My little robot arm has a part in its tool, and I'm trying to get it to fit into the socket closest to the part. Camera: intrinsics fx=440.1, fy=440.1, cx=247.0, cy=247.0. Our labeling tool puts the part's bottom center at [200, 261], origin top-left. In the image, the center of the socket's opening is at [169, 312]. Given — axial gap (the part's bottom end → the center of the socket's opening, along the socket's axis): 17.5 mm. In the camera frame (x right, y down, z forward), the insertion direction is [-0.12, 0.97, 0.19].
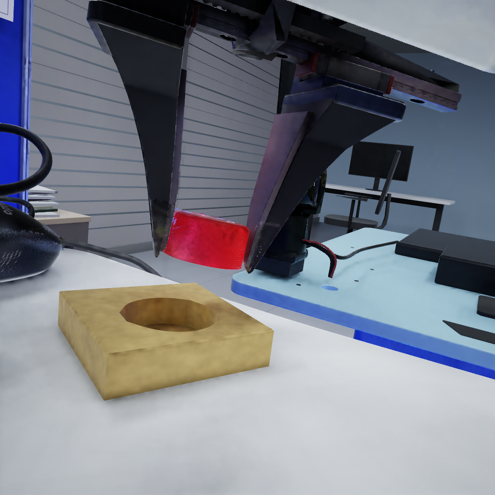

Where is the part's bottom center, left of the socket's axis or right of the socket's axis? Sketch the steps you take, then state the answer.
Bottom at [200, 261], socket at [169, 312]
Gap along the axis ≈ 17.5 mm
Pushed straight in, it lands at [195, 303]
Its miss has a component of 24.7 px right
Scale that way ≈ 2.58 px/mm
Offset = 24.7 / 2.58 = 9.6 mm
Answer: Right
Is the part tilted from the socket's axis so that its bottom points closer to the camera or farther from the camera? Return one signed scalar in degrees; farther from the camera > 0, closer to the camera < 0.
-5
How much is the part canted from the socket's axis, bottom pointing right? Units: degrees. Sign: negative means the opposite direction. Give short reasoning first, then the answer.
Bottom at [200, 261]
10 mm back along its center line: [205, 237]
If it were straight, that would be at [202, 237]
The difference has a component of 2.9 px right
At about 2.53 px/mm, that's 2.9 / 2.53 = 1.1 mm
Its back end leans asin(1.1 / 10) = 6° that way, so its bottom points left
Answer: -6
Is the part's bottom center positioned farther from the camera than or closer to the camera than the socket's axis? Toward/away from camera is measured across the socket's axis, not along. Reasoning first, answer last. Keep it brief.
Bottom at [200, 261], socket at [169, 312]
Gap along the axis ≈ 17.5 mm
Pushed straight in, it lands at [195, 303]
Its miss has a component of 11.7 px farther from the camera
Scale that way ≈ 0.86 px/mm
Offset = 11.7 / 0.86 = 13.6 mm
Answer: Farther
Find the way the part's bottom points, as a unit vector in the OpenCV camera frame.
[-0.23, 0.97, 0.08]
